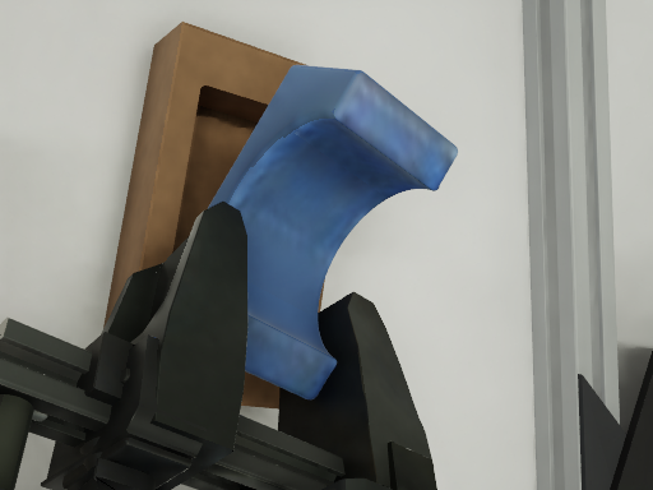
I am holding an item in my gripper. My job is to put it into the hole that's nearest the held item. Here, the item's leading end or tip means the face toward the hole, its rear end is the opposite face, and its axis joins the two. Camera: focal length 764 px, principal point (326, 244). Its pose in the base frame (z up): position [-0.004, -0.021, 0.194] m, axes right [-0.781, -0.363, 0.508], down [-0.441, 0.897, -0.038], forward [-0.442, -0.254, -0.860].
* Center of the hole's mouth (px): (239, 222)
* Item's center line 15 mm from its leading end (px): (303, 228)
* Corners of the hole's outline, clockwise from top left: (201, 83), (312, 118), (276, 355), (157, 339)
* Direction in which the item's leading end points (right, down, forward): [-0.47, -0.24, 0.85]
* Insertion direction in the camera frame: [-0.51, 0.04, 0.86]
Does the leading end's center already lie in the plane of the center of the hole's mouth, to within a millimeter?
No
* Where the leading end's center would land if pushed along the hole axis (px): (240, 219)
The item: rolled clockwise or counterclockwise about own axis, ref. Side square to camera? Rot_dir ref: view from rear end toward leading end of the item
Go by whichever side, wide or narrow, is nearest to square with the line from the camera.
Clockwise
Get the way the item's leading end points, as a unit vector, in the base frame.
[0.10, -0.26, -0.96]
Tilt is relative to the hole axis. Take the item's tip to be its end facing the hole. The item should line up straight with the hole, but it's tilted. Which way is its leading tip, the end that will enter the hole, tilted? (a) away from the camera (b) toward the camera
a
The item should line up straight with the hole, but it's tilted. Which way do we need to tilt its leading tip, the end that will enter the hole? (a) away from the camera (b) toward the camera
b
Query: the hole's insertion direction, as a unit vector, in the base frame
[0.00, 0.00, -1.00]
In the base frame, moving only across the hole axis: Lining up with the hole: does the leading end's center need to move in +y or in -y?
+y
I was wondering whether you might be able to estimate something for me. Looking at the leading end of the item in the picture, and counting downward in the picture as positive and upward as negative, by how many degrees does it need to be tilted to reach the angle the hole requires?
+15.8°
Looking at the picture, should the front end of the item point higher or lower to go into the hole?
lower
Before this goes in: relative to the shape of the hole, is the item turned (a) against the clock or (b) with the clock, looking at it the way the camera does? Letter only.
b
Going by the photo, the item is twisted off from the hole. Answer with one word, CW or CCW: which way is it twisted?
CW
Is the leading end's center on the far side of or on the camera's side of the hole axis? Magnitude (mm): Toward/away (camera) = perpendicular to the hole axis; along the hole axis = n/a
0.4 mm to the far side
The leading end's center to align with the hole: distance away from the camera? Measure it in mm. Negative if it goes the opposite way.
-0.4
